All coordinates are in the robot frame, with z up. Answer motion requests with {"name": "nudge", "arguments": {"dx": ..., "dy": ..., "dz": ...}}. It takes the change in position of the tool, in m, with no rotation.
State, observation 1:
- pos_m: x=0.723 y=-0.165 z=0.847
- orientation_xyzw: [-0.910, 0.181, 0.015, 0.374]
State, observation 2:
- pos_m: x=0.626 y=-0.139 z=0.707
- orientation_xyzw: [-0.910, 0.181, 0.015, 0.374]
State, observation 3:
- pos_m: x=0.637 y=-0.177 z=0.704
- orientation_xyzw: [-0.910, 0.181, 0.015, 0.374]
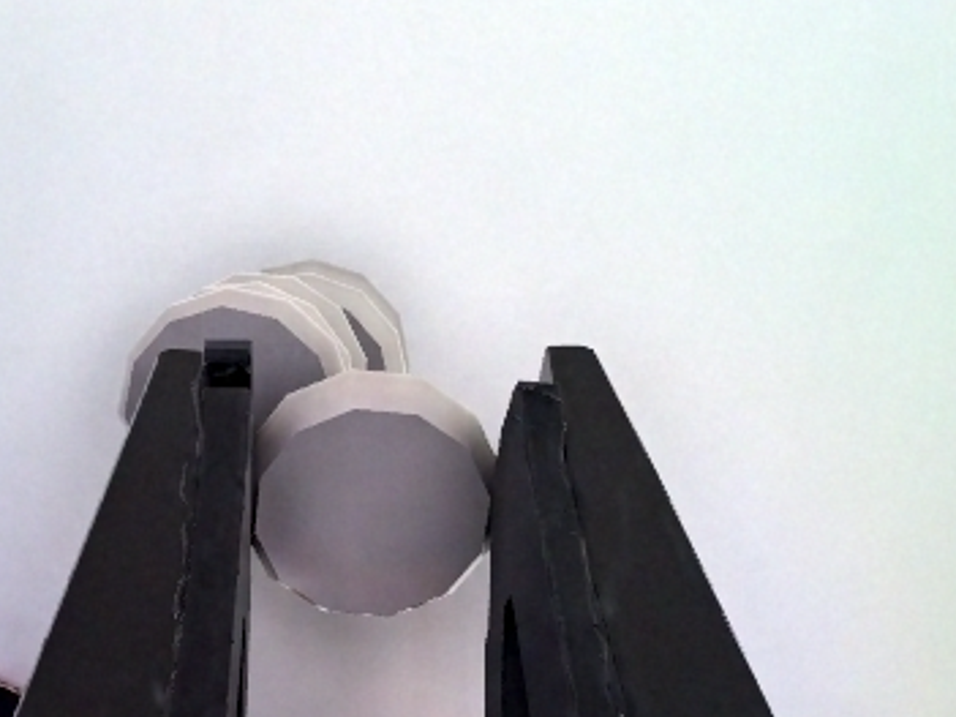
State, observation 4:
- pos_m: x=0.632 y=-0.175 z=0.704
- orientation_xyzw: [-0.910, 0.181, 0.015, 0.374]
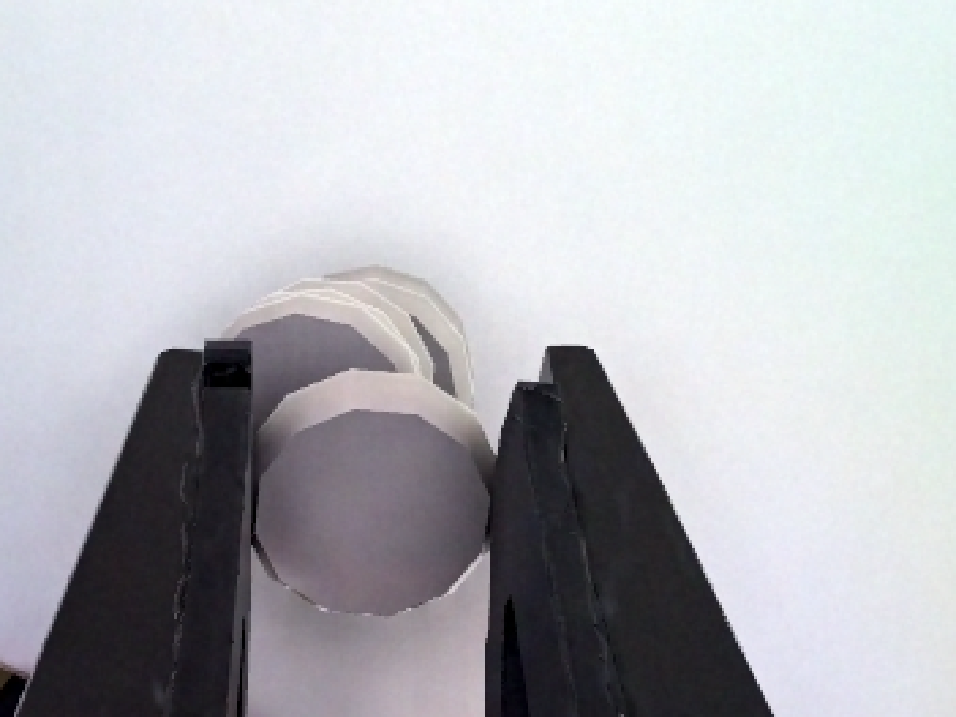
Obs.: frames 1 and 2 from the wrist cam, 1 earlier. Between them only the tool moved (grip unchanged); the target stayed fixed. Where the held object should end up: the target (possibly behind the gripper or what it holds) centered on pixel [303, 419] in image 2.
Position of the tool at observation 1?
x=0.723 y=-0.165 z=0.847
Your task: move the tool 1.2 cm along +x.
{"name": "nudge", "arguments": {"dx": 0.012, "dy": 0.000, "dz": 0.000}}
